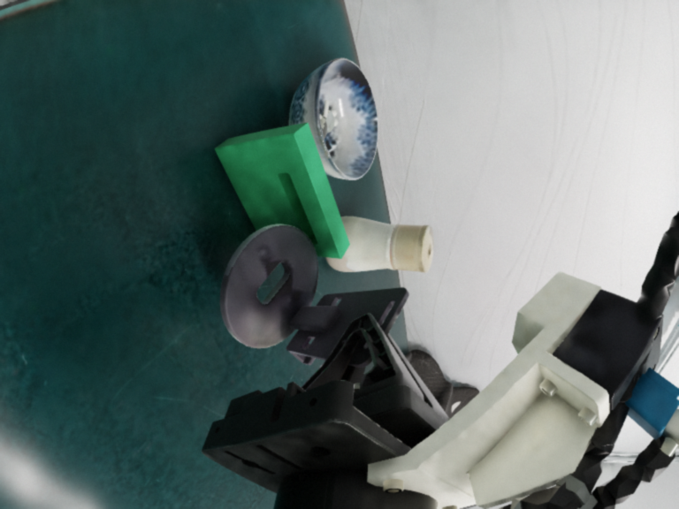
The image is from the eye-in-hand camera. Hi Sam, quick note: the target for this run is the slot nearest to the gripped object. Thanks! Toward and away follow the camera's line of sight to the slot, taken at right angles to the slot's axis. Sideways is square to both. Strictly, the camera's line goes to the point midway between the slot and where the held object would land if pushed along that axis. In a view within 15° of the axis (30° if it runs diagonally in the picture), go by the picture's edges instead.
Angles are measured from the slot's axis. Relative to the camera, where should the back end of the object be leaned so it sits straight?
Toward the camera
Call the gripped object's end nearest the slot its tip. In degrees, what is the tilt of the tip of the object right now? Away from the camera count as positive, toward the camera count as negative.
-8°
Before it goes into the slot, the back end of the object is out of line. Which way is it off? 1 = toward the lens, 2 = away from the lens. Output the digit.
2
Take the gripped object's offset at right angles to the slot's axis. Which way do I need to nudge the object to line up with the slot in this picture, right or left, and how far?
Left, 21 mm
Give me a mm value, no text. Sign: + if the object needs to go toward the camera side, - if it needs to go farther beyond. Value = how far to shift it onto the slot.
18
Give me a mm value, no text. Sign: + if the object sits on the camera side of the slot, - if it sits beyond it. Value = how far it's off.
-18
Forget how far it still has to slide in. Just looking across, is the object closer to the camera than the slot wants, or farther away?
farther away
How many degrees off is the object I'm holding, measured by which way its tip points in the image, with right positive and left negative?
4°
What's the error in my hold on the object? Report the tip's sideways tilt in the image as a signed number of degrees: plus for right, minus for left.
4°
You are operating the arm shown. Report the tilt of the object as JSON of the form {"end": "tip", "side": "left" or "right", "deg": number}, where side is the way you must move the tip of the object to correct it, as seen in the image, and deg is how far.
{"end": "tip", "side": "left", "deg": 4}
